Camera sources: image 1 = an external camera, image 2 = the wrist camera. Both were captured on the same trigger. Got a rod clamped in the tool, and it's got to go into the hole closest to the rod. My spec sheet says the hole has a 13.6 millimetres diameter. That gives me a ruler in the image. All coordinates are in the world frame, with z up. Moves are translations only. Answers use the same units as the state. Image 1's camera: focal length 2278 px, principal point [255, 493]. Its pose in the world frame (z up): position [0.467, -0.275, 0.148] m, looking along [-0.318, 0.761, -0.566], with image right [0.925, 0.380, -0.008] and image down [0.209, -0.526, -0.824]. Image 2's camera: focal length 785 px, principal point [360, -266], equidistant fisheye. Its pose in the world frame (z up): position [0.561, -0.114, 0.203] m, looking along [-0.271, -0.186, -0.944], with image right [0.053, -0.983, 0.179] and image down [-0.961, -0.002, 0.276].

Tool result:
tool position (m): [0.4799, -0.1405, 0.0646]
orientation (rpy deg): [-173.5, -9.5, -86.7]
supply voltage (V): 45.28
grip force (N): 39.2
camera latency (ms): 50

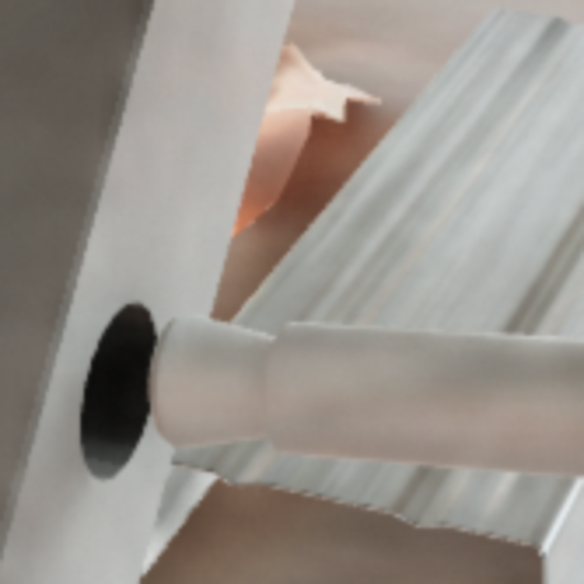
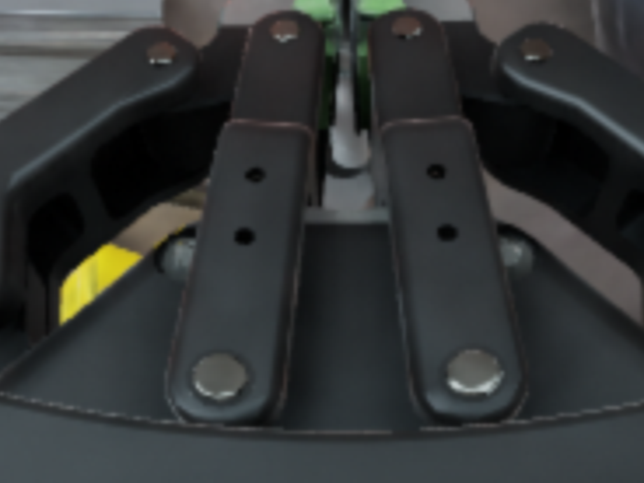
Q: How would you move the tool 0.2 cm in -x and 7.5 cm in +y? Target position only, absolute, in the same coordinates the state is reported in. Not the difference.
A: [0.4779, -0.0655, 0.0646]
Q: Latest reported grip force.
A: 39.2 N
